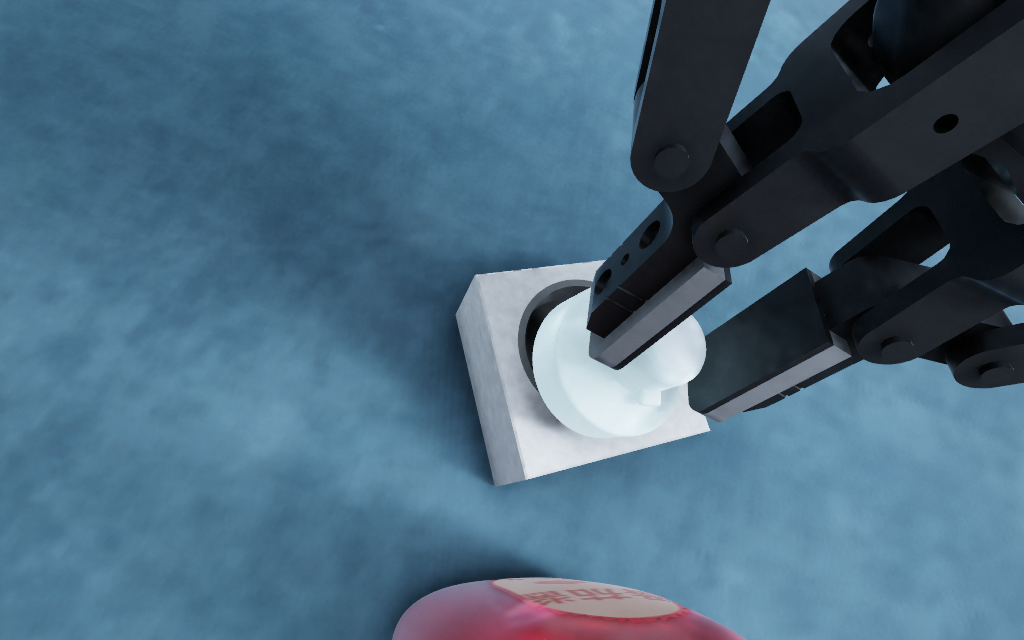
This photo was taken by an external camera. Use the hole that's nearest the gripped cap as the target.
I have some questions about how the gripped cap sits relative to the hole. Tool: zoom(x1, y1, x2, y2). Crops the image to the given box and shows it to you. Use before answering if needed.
zoom(430, 220, 760, 550)
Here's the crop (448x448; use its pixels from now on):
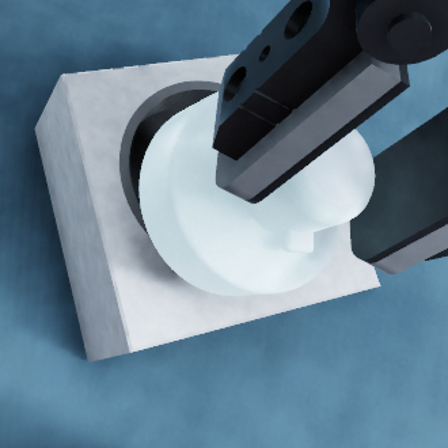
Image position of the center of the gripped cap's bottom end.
(225, 197)
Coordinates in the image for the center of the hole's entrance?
(214, 171)
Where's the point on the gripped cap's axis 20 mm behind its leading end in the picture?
(281, 180)
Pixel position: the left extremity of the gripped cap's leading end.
(137, 187)
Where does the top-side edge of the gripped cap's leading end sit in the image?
(224, 105)
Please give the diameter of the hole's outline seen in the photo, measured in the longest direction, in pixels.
180
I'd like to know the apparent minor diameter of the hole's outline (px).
154
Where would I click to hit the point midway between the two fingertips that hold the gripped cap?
(327, 173)
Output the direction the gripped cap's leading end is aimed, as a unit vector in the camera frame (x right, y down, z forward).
[-0.39, 0.23, 0.89]
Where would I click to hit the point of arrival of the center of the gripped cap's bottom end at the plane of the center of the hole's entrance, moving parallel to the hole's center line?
(198, 214)
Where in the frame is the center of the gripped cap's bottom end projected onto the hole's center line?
(241, 151)
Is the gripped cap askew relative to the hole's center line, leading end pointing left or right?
Left
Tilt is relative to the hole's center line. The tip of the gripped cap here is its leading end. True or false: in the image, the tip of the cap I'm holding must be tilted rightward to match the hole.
True
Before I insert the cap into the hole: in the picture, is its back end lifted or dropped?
Dropped
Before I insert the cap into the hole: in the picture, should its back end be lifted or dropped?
Lifted
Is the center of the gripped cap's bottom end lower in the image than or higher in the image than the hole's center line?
Lower
